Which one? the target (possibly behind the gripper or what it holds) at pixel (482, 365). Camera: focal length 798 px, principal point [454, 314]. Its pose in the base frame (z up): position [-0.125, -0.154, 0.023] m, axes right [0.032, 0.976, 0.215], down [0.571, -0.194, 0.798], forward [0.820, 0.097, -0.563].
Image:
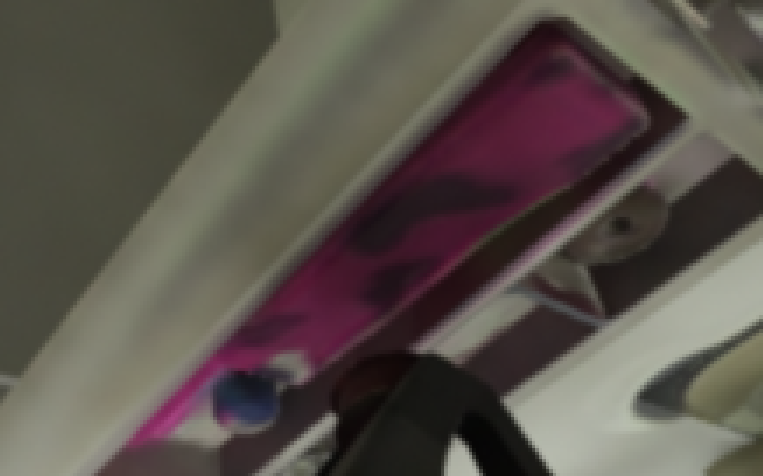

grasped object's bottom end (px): [389, 392]
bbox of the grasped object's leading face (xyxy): [330, 349, 446, 431]
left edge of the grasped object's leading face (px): [332, 407]
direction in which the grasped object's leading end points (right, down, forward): [-0.21, -0.66, 0.72]
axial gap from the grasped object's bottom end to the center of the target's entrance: 15.5 mm

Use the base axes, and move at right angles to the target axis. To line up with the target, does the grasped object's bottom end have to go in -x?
no

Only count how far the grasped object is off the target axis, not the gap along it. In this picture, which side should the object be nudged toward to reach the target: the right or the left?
It should be nudged toward the right.

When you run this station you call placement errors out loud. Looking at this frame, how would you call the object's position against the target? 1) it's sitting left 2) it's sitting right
1

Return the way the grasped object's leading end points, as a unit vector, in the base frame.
[0.21, -0.01, -0.98]

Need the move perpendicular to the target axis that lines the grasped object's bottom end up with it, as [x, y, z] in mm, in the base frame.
[23.7, 20.3, 0.0]

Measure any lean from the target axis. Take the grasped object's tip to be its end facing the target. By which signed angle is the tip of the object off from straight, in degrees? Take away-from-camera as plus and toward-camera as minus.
+12.3°

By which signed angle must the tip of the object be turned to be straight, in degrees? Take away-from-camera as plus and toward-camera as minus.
-12.3°

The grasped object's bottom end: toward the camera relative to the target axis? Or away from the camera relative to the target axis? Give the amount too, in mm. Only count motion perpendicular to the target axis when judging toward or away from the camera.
25.2 mm toward

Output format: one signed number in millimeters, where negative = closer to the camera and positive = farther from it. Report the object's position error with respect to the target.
-25.2

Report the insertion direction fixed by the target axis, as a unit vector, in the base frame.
[0.00, 0.00, -1.00]
